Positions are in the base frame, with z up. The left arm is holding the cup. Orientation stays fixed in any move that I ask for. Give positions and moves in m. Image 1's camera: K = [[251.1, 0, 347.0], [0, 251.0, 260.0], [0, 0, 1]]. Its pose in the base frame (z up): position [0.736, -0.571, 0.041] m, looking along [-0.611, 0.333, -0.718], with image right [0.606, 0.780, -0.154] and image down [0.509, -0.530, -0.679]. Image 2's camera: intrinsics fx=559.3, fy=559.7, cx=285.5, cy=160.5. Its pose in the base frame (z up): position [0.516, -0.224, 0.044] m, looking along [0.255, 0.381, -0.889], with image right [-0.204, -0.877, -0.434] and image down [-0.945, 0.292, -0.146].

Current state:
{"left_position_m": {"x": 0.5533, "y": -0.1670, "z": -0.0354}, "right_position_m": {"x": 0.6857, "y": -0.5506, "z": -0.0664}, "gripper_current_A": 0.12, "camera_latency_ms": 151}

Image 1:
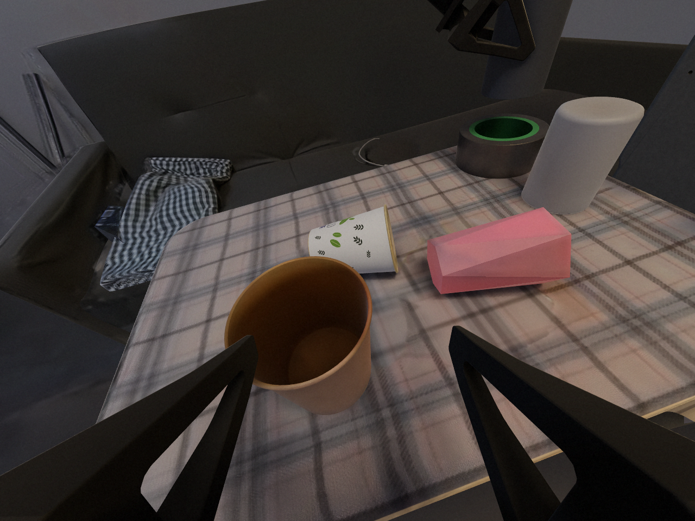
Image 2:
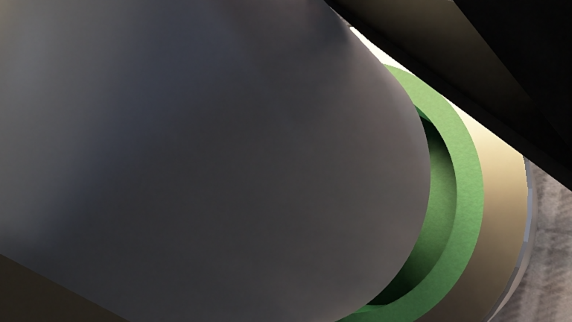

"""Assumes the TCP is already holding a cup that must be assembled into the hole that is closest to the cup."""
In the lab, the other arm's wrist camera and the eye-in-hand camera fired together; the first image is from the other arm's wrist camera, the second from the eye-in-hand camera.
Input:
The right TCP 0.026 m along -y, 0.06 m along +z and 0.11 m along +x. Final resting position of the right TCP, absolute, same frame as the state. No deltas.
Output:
{"x": 0.7957, "y": -0.5766, "z": -0.0064}
